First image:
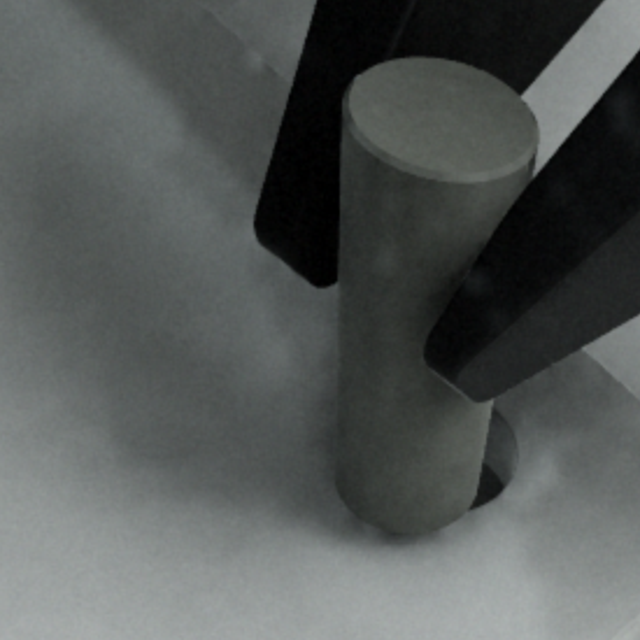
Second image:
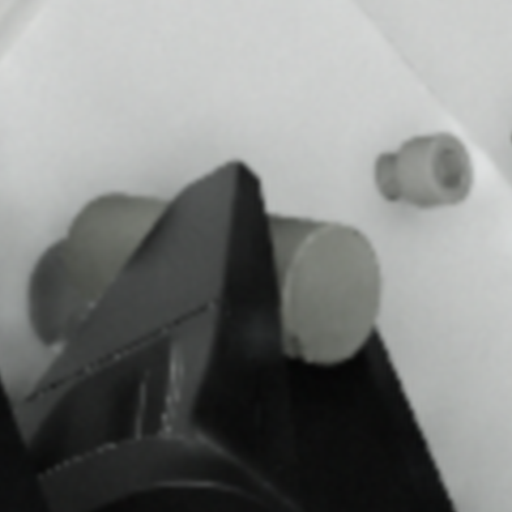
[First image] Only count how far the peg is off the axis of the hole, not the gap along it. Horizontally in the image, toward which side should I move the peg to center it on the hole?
The right.
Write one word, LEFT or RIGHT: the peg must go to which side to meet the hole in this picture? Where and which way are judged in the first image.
RIGHT
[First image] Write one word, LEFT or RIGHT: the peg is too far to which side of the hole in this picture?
LEFT
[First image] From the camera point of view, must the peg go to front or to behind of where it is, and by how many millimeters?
To behind, 6.0 mm
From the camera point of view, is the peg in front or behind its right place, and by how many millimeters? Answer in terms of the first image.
In front, 6.0 mm
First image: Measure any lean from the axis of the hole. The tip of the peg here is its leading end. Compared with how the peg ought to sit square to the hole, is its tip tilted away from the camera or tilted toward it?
Toward it
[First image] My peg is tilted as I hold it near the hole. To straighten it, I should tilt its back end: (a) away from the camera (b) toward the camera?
b
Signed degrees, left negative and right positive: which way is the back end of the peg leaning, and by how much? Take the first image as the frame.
+3°
